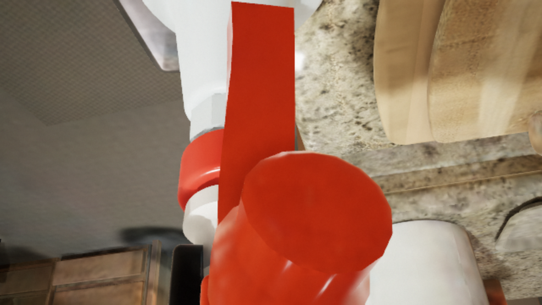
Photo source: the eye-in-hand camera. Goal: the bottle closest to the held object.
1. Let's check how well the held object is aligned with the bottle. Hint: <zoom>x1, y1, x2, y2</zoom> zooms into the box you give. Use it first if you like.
<zoom>140, 35, 410, 305</zoom>
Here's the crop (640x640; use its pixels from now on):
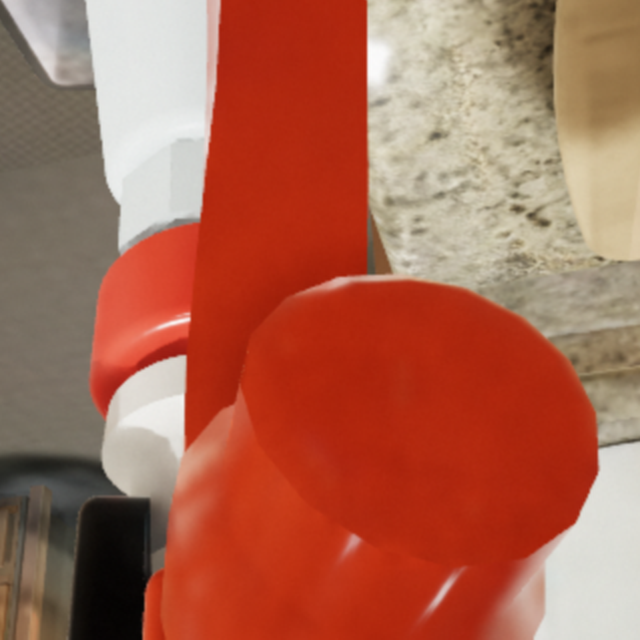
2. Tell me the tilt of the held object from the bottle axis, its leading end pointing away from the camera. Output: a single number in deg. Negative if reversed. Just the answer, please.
+11
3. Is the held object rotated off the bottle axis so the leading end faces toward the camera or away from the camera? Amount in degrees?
Away, 11°
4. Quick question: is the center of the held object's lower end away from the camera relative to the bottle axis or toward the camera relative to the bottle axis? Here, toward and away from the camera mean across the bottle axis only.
Away
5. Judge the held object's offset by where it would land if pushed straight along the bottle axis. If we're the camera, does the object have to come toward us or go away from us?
toward us
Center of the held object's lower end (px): [222, 310]
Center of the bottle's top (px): [220, 266]
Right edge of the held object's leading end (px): [345, 309]
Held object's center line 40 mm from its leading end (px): [223, 586]
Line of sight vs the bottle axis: 57°
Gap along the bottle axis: 5 mm
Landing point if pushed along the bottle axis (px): [222, 277]
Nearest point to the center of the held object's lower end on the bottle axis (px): [220, 299]
